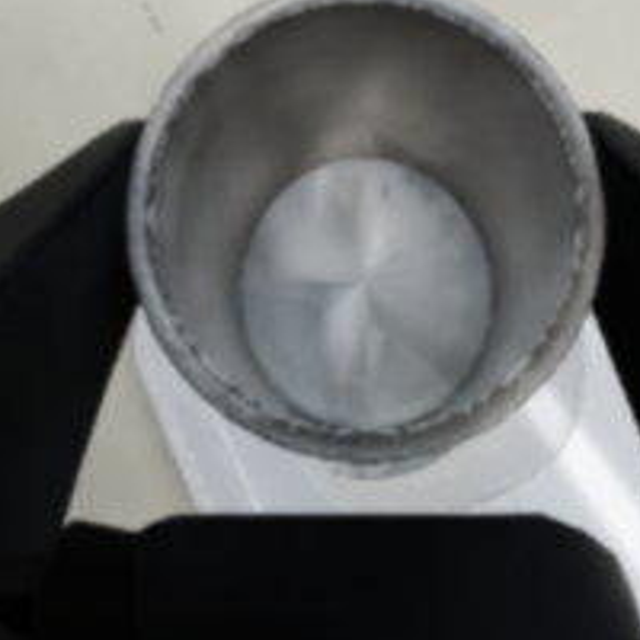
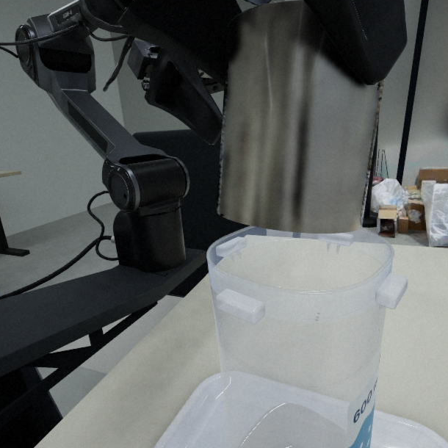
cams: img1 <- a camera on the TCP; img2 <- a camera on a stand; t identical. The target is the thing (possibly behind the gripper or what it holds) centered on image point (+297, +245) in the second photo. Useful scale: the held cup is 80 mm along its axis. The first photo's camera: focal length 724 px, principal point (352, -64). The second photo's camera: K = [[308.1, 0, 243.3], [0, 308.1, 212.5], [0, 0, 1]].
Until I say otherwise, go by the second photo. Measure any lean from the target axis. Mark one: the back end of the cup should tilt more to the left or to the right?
left

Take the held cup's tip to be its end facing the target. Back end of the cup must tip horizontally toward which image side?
Left

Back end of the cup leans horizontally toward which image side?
Right

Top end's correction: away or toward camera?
toward

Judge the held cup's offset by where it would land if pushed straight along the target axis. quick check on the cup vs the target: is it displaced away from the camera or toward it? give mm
away from the camera, 12.9 mm

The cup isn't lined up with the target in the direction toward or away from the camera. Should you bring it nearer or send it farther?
Nearer

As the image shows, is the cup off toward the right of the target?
No
